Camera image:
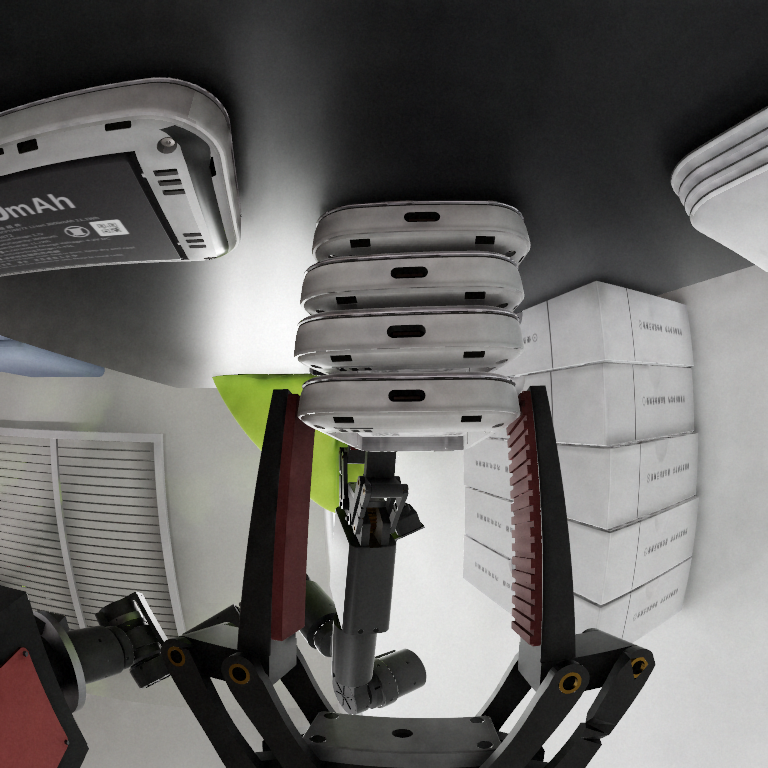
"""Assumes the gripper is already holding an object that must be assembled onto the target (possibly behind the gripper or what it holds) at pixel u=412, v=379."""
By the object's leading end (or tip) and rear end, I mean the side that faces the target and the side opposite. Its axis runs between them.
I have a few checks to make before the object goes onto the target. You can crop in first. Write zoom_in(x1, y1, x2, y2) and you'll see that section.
zoom_in(170, 190, 560, 580)
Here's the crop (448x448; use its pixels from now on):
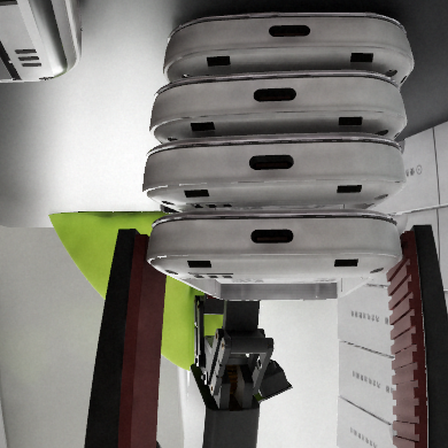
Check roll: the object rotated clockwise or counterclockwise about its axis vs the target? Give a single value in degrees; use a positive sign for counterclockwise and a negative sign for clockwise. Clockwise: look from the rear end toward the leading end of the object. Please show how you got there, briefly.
Across its leading end, its midline runs from (190, 248) to (363, 246)
Matched to the target, that would run from (190, 248) to (363, 246)
So it's rolled about 0°
Answer: 0
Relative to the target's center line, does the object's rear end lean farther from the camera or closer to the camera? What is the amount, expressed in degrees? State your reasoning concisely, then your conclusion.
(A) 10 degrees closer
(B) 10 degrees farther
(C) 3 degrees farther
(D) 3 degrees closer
If it were straight, the object would be seen about 89° from end-on
It's seen about 79° from end-on
Its rear end leans 89 - 79 = 10° closer to the camera, so its leading end points farther from the camera
Answer: A
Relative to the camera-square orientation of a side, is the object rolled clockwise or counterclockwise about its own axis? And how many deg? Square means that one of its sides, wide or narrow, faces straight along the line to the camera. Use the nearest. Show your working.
Across its leading end, its midline runs from (190, 248) to (363, 246)
Square to the camera, that would run from (190, 248) to (363, 247)
So it's rolled about 1° counterclockwise
Answer: 1 degree counterclockwise
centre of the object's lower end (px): (276, 248)
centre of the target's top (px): (278, 217)
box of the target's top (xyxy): [143, 194, 406, 229]
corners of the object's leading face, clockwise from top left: (143, 206), (402, 202), (343, 268), (214, 269)
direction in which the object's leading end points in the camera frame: [0.01, -0.97, 0.24]
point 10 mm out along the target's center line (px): (279, 248)
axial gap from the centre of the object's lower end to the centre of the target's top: 9.7 mm
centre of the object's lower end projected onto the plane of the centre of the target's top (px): (276, 219)
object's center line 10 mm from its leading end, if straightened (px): (277, 277)
